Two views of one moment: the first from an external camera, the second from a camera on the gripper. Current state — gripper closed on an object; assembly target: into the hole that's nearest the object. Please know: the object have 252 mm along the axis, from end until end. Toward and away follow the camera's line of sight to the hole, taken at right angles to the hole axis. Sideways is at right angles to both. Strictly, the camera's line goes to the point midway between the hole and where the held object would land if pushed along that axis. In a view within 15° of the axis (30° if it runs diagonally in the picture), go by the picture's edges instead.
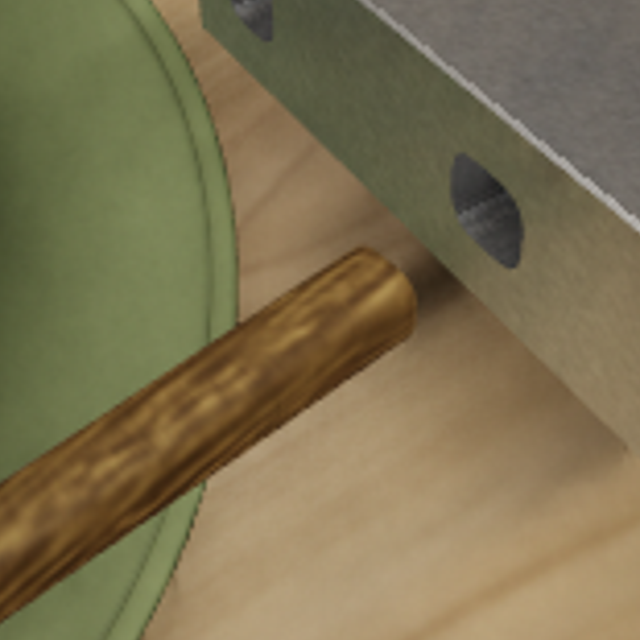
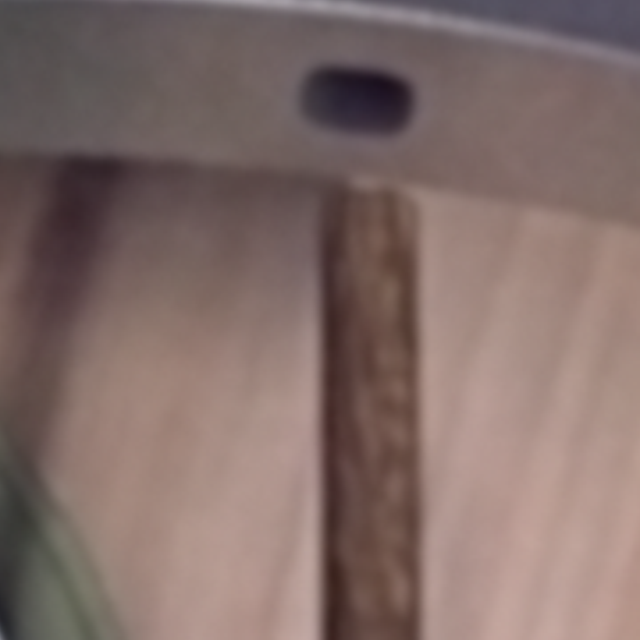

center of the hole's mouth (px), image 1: (485, 211)
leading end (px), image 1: (389, 287)
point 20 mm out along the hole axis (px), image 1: (287, 317)
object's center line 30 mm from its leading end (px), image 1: (73, 501)
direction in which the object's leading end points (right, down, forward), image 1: [0.78, -0.40, 0.49]
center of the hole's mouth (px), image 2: (356, 101)
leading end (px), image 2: (368, 209)
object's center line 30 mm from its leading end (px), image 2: (370, 537)
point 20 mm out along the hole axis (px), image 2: (324, 288)
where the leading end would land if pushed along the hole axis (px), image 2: (386, 103)
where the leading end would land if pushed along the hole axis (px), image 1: (503, 224)

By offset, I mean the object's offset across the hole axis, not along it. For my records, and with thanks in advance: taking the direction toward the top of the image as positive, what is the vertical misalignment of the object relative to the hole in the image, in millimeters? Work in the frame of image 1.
-1.7 mm

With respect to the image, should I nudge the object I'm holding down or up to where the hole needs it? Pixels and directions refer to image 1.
up

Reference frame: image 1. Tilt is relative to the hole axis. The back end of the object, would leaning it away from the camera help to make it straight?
Yes

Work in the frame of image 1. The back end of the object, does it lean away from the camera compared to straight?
No

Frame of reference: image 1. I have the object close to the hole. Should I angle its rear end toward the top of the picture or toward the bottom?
Top

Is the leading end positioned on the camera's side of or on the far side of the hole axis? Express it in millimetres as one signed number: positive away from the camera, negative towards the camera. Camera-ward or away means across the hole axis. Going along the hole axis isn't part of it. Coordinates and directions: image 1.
-1.6

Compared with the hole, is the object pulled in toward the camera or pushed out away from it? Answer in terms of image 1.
Pulled in

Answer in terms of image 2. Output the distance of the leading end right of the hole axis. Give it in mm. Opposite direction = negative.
2.3

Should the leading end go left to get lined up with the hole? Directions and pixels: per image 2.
yes

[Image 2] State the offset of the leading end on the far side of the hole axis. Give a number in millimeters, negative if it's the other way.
-0.4
